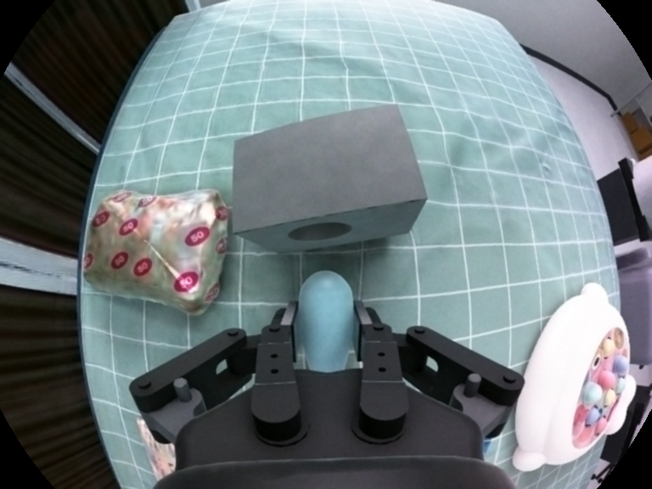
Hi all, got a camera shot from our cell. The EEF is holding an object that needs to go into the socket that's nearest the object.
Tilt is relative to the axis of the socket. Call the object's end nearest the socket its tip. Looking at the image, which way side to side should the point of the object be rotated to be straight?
Left

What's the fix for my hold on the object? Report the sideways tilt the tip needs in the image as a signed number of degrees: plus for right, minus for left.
-6°

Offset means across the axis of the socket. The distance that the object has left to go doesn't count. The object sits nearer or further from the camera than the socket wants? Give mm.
Further, 5.2 mm.

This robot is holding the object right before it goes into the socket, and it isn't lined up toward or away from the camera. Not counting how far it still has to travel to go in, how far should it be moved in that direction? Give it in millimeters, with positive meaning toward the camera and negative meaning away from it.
+5.2 mm

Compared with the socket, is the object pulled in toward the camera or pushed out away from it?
Pushed out

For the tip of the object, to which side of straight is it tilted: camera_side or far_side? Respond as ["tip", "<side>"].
["tip", "camera_side"]

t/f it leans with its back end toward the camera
false

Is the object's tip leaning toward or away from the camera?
It's leaning toward the camera.
